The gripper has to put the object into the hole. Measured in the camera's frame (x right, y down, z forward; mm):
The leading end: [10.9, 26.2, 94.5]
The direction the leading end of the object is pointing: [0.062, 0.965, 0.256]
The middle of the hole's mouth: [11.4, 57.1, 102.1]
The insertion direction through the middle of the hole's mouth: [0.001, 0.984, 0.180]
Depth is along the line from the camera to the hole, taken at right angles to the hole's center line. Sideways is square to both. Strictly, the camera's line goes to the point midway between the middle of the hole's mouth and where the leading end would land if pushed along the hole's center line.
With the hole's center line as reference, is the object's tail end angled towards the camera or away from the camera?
towards

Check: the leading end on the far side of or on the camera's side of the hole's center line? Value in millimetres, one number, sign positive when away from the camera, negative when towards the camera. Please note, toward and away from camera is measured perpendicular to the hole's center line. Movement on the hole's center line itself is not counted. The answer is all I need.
-2.0

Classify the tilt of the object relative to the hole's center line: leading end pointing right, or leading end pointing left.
right
